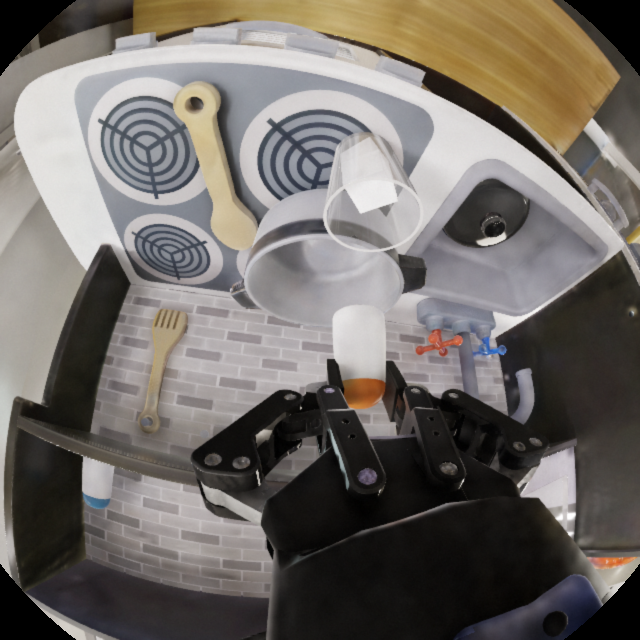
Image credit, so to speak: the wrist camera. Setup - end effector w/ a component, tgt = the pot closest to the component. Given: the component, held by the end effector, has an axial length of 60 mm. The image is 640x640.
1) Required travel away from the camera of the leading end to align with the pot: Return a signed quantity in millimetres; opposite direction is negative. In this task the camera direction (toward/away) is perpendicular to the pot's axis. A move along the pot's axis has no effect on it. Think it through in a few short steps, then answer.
Leading end at (358, 317), pot at (323, 292)
Gap along the axis ≈ 31.7 mm
Pushed straight in, it lands at (356, 278)
Its miss has a component of 14.8 px toward the camera
Scale that way ≈ 0.76 px/mm
Offset = 14.8 / 0.76 = 19.5 mm
So: 19.5
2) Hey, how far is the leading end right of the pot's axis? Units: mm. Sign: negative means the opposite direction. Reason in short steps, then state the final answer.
Leading end at (358, 317), pot at (323, 292)
Gap along the axis ≈ 31.7 mm
Pushed straight in, it lands at (356, 278)
Its miss has a component of 33.3 px right
Scale that way ≈ 1.34 px/mm
Offset = 33.3 / 1.34 = 24.9 mm
So: 24.9
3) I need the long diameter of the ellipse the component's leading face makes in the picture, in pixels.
51 px
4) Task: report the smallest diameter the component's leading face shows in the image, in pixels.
25 px
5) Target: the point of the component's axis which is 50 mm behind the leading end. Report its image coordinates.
(360, 392)
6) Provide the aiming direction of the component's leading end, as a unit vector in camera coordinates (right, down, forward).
[0.03, -0.88, 0.47]
